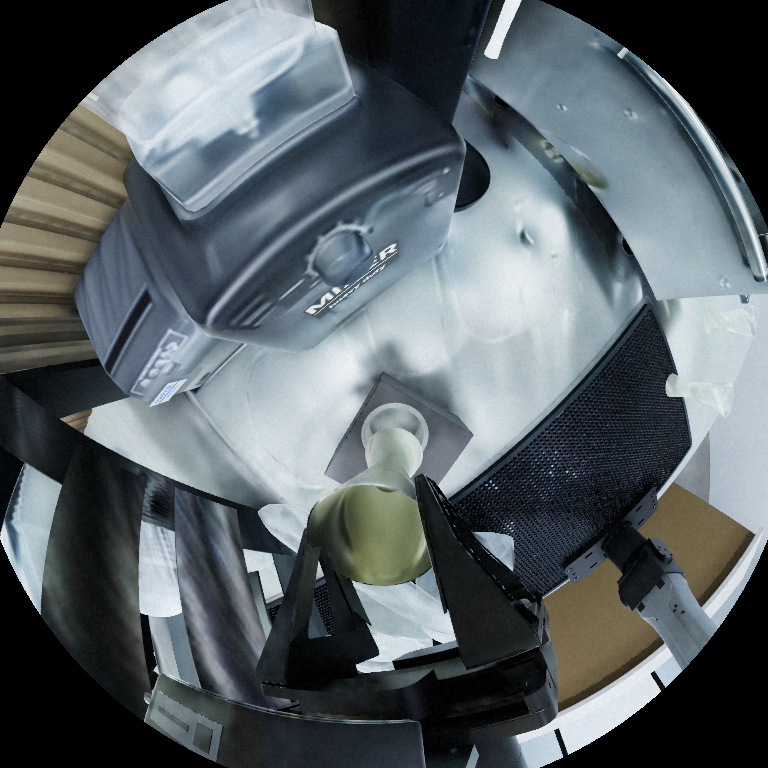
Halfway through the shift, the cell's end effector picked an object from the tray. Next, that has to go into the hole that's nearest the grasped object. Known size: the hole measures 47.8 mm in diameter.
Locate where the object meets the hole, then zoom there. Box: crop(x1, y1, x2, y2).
crop(280, 360, 470, 550)
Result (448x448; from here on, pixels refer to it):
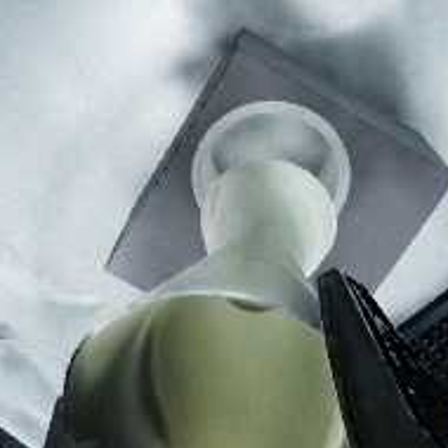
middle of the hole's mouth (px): (271, 178)
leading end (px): (268, 223)
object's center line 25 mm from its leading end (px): (259, 258)
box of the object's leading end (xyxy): [201, 159, 336, 282]
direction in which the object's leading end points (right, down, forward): [0.13, -0.17, 0.98]
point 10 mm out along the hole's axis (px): (271, 188)
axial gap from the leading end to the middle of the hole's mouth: 23.2 mm
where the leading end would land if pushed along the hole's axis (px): (267, 197)
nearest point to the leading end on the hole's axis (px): (272, 202)
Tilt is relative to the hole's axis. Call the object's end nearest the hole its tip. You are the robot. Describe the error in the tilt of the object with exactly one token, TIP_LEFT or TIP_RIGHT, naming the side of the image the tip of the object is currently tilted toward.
TIP_RIGHT
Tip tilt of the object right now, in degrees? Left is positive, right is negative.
-6°
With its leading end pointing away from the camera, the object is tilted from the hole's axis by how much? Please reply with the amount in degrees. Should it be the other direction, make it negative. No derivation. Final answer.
0
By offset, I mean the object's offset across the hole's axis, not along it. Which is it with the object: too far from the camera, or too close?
Too far from the camera, 7.3 mm.
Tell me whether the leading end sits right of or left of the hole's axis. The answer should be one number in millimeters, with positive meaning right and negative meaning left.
-1.8
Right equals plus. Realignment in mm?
1.8 mm
